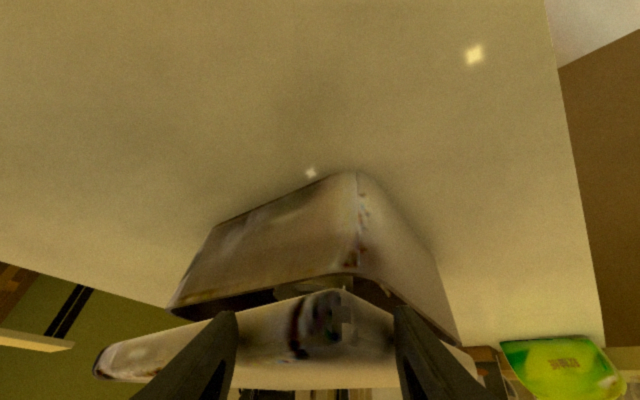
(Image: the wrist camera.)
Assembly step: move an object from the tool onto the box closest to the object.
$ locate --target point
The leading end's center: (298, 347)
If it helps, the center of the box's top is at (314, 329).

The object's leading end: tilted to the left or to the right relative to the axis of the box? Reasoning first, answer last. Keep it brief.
Leading end at (298, 347)
20 mm back along its center line: (297, 381)
If it were straight, that would be at (294, 381)
The difference has a component of 2.5 px to the right
At about 1.47 px/mm, that's 2.5 / 1.47 = 1.7 mm
Its back end leans asin(1.7 / 20) = 5° that way, so its leading end points to the left
Answer: left
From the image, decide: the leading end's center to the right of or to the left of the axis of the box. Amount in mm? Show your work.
Leading end at (298, 347), box at (314, 329)
Gap along the axis ≈ 15.6 mm
Pushed straight on, it lands at (301, 324)
Its miss has a component of 13.8 px to the left
Scale that way ≈ 1.28 px/mm
Offset = 13.8 / 1.28 = 10.8 mm
Answer: 10.8 mm left
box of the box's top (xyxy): [154, 266, 469, 352]
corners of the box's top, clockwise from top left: (154, 309), (365, 266), (469, 348), (296, 352)
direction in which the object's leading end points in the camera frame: [0.00, -0.79, 0.62]
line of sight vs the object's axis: 81°
